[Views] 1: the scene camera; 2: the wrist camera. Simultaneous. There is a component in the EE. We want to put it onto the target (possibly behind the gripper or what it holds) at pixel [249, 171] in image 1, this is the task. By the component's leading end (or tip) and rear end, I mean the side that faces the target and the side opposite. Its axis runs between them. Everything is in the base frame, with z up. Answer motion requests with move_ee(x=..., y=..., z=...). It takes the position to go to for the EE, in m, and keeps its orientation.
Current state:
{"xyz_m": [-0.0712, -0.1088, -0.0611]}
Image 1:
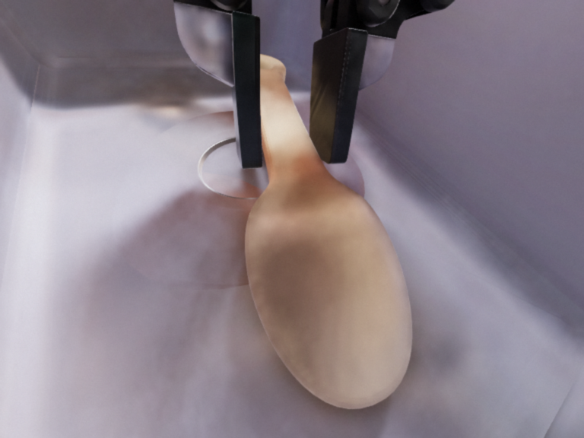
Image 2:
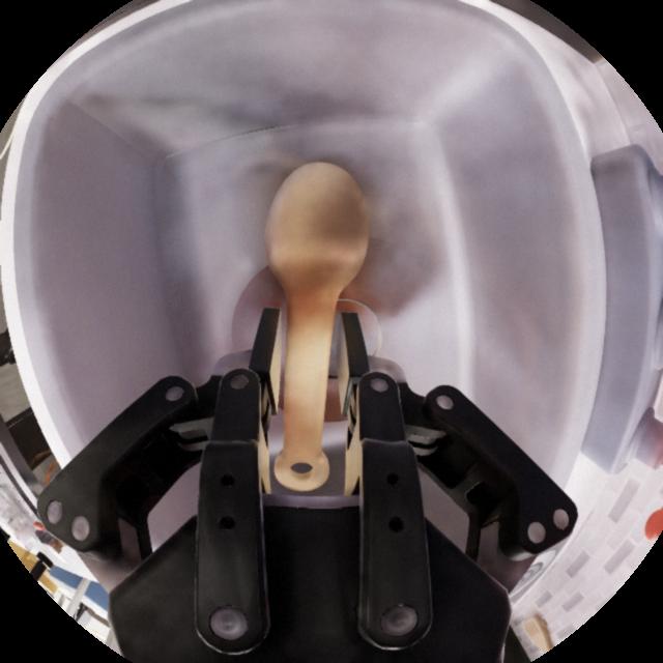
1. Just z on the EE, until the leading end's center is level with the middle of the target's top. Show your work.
Now at [-0.0712, -0.1088, -0.0611]
Move by [0.0000, 0.0000, -0.0023]
x: -0.0712 + 0.0000 = -0.0712
y: -0.1088 + 0.0000 = -0.1088
z: -0.0611 - 0.0023 = -0.0634
Answer: move_ee(x=-0.0712, y=-0.1088, z=-0.0634)

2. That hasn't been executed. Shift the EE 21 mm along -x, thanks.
move_ee(x=-0.0922, y=-0.1088, z=-0.0611)
